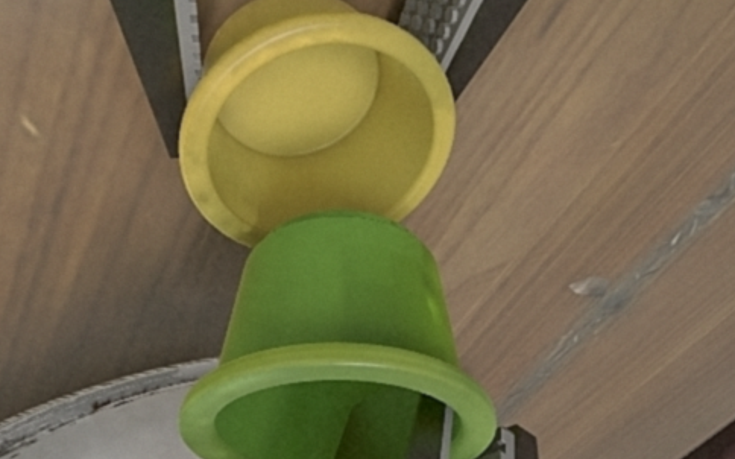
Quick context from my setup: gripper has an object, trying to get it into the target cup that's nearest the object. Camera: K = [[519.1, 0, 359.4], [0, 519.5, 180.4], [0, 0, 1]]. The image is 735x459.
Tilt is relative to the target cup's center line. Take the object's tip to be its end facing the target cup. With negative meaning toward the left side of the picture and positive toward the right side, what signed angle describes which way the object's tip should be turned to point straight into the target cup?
-17°
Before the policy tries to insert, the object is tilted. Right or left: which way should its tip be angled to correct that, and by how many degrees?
Left, 17 degrees
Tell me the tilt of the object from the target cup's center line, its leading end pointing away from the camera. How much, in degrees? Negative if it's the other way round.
-1
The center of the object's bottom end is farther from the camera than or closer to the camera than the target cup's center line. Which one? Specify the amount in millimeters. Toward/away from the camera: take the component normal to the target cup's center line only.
farther, 22.0 mm
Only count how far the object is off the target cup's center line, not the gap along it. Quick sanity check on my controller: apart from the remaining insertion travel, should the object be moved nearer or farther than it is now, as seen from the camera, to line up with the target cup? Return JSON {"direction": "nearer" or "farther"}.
{"direction": "nearer"}
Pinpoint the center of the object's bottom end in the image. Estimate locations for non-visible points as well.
(342, 269)
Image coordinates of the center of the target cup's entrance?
(328, 156)
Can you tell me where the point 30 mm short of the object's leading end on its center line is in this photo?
(339, 414)
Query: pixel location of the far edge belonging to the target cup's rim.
(356, 233)
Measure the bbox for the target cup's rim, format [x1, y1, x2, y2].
[207, 45, 435, 243]
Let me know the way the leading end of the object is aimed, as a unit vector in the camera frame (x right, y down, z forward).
[-0.01, -0.68, 0.73]
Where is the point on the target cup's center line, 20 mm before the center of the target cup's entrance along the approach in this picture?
(356, 223)
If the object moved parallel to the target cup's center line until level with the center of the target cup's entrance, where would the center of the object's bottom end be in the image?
(331, 240)
